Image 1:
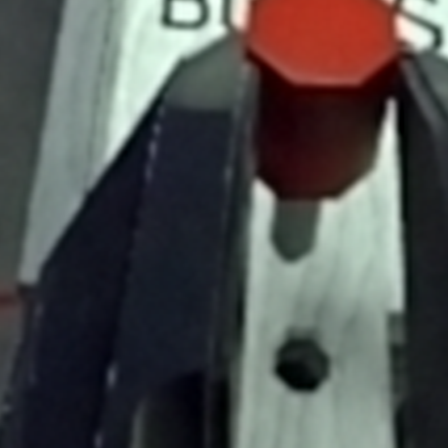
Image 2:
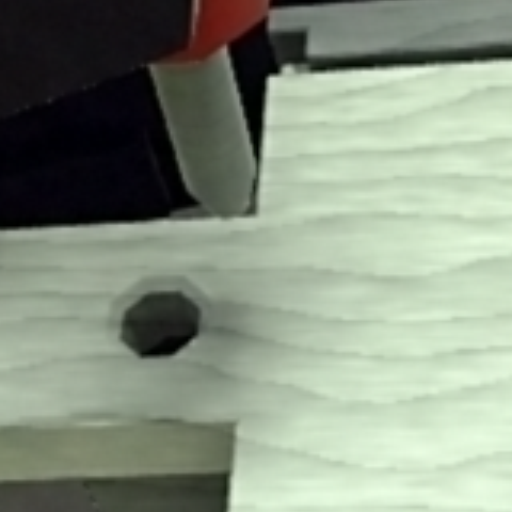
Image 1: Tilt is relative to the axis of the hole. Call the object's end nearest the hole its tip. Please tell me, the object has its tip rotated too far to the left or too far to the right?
Too far to the right.
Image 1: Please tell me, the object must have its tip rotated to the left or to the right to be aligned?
To the left.
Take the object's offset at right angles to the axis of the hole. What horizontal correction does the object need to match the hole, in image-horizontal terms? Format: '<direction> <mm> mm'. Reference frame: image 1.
right 5.3 mm
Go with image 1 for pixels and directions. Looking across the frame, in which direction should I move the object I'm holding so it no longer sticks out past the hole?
To the right.
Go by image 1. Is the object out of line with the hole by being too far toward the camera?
No
